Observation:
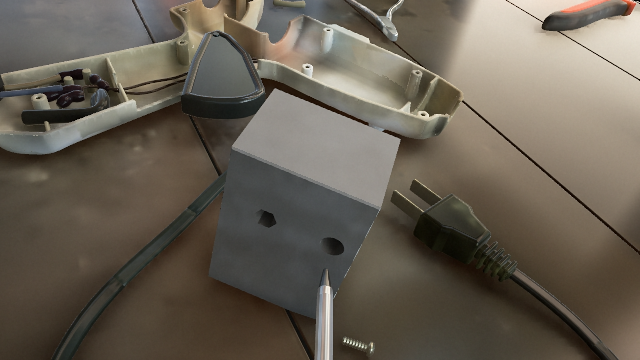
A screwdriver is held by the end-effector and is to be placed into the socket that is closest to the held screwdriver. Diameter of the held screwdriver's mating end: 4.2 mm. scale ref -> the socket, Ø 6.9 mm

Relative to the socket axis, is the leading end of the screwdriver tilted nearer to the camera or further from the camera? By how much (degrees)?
4° further

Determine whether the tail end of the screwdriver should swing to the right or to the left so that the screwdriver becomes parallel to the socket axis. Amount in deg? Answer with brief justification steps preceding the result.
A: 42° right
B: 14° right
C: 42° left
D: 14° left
Leading end at (325, 269)
20 mm back along its center line: (324, 333)
If it were straight, that would be at (303, 331)
The difference has a component of 21.0 px to the right
At about 4.16 px/mm, that's 21.0 / 4.16 = 5.0 mm
Its tail end leans asin(5.0 / 20) = 14° that way, so its leading end points to the left
Answer: D

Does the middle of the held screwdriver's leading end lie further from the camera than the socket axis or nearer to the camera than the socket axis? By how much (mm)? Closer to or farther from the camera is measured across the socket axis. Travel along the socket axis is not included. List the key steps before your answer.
Leading end at (325, 269), socket at (331, 246)
Gap along the axis ≈ 4.2 mm
Pushed straight in, it lands at (329, 258)
Its miss has a component of 11.9 px further from the camera
Scale that way ≈ 2.37 px/mm
Offset = 11.9 / 2.37 = 5.0 mm
Answer: 5.0 mm further
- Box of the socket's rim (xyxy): [319, 237, 344, 255]
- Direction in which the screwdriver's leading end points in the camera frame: [0.02, -0.63, 0.78]
